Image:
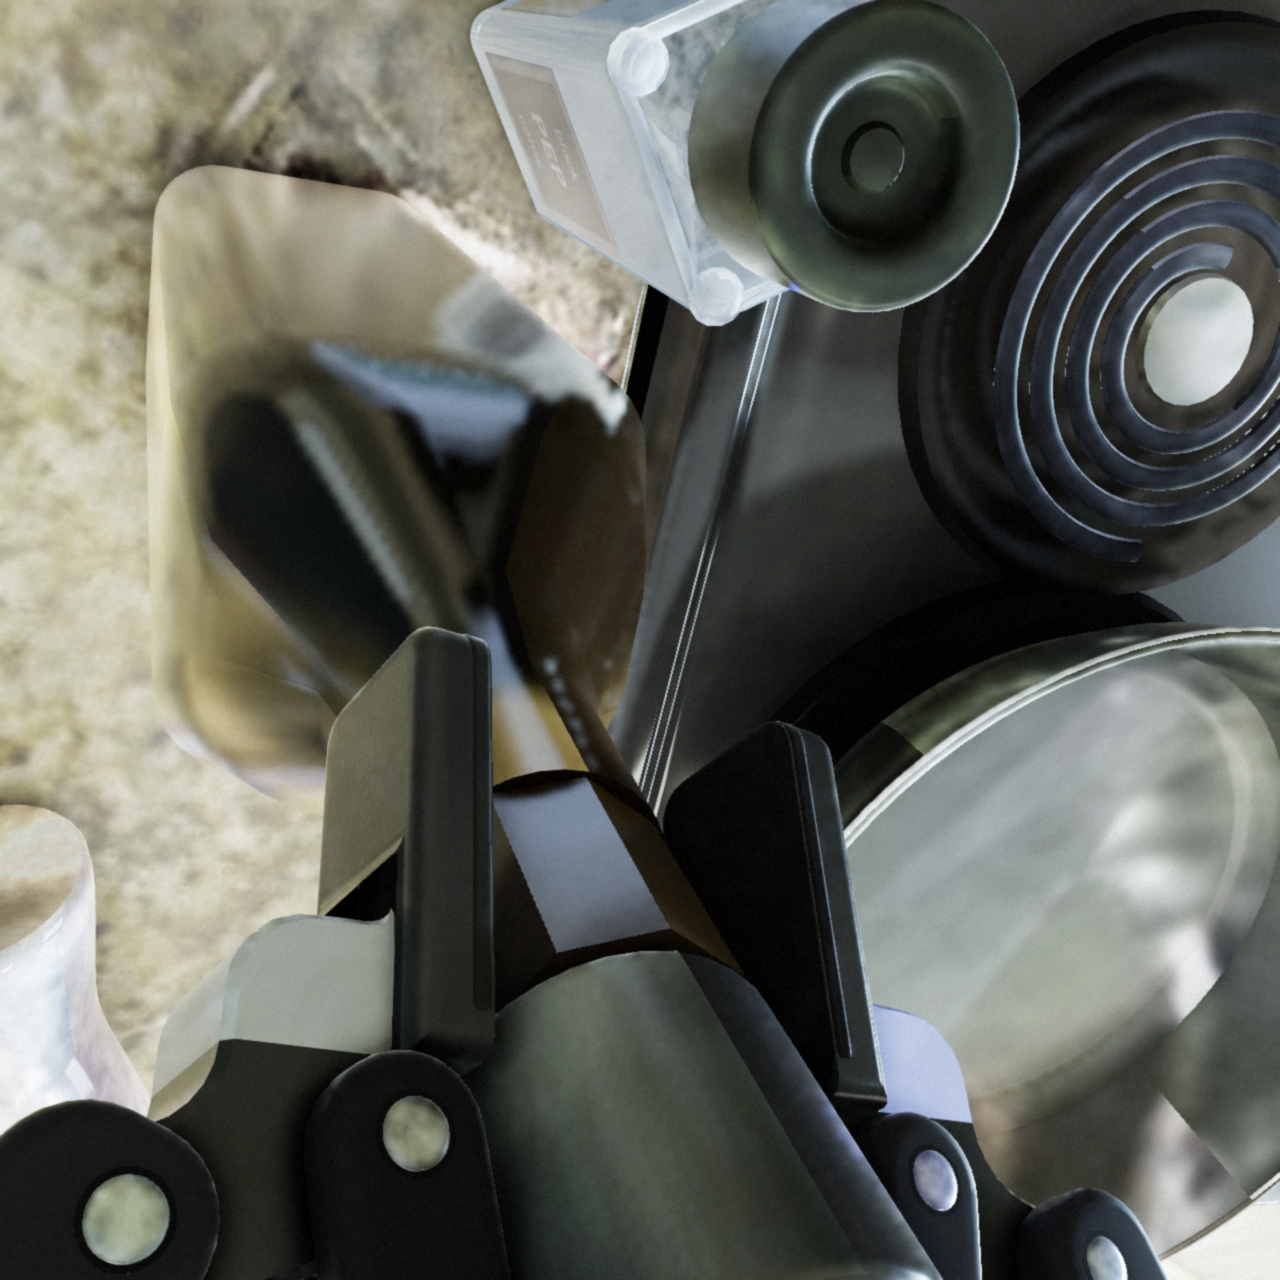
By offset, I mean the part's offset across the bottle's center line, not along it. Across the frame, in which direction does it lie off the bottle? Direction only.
left
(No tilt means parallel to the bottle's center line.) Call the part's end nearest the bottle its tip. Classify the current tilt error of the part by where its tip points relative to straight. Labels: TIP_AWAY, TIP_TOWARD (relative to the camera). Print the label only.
TIP_TOWARD
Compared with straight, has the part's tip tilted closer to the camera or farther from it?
Closer to the camera.
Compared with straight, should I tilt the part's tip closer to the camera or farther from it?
Farther from the camera.
